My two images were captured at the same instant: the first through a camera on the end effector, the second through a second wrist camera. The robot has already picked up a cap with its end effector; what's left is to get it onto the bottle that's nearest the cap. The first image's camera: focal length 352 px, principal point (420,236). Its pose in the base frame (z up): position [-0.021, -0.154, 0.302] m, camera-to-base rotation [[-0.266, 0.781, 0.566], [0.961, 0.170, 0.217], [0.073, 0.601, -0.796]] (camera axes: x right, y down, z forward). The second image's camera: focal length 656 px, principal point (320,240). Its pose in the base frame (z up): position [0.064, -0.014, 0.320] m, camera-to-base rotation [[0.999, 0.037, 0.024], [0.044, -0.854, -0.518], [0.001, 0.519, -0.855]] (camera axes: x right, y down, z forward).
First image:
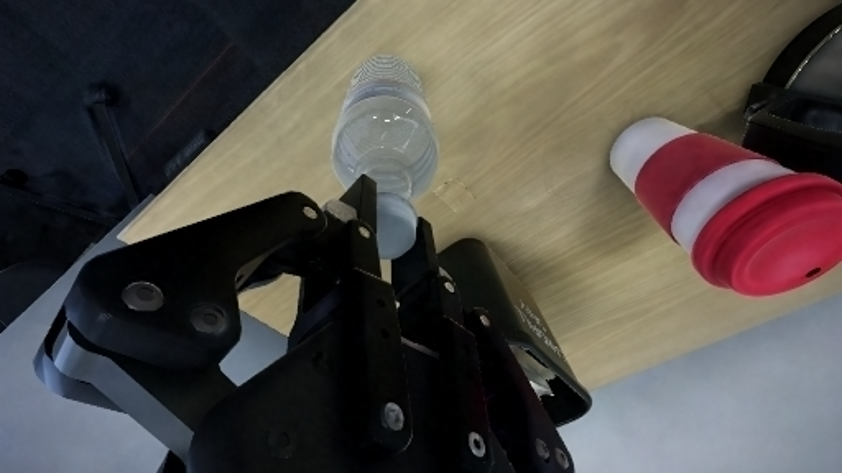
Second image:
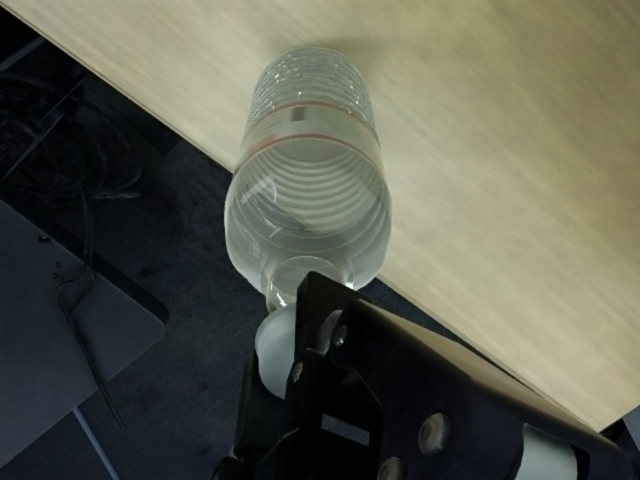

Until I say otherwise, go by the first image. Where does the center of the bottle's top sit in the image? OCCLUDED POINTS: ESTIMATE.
(385,189)
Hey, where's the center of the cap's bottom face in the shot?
(384,219)
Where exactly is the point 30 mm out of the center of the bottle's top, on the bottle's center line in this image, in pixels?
(384,224)
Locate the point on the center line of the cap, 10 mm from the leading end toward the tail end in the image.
(383,234)
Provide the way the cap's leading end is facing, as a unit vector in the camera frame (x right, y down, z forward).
[-0.03, -0.65, 0.76]
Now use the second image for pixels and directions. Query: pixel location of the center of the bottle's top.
(306,288)
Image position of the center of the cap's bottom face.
(306,340)
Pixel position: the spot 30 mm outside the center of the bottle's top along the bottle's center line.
(304,350)
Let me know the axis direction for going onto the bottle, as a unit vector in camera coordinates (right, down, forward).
[0.00, -0.52, 0.86]
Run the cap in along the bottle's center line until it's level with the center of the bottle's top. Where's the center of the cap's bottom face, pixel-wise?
(307,288)
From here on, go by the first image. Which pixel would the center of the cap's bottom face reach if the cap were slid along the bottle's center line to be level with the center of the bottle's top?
(385,190)
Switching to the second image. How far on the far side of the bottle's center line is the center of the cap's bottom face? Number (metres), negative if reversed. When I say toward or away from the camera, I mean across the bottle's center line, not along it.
0.000
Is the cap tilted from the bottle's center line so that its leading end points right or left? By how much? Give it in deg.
4 degrees left
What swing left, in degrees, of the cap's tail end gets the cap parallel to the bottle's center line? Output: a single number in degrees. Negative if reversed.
4
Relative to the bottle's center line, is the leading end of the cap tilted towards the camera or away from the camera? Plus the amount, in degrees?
1 degree towards
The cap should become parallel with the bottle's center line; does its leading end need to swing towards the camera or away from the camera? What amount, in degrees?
1 degree away
